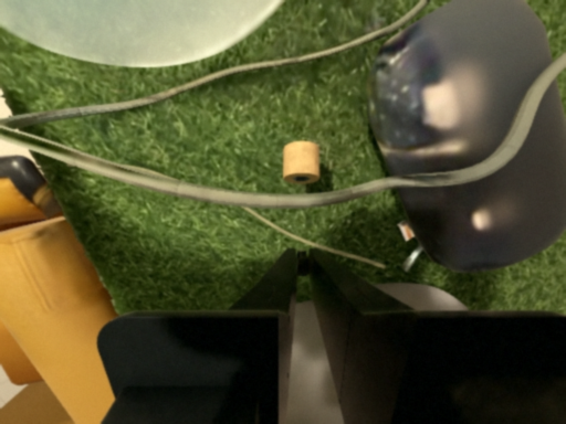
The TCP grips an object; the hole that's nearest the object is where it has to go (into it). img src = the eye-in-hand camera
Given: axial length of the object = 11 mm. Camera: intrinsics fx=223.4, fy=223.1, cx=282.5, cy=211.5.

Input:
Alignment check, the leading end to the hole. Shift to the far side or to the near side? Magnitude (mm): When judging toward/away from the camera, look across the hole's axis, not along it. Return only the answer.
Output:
4.2 mm to the far side

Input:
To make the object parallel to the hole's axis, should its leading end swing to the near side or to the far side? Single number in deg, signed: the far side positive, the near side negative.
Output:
15

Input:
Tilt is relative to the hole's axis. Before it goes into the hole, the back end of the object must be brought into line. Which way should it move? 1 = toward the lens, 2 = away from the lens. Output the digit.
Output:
1

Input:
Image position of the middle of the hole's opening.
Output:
(301,178)

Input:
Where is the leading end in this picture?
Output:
(302,250)

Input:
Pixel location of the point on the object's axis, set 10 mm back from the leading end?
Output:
(301,270)

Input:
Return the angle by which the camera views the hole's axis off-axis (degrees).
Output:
73

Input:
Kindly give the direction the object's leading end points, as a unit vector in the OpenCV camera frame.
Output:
[0.01, -0.99, -0.12]

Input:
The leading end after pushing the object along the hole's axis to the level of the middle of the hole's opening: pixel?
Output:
(302,176)

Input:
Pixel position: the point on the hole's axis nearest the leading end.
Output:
(301,250)
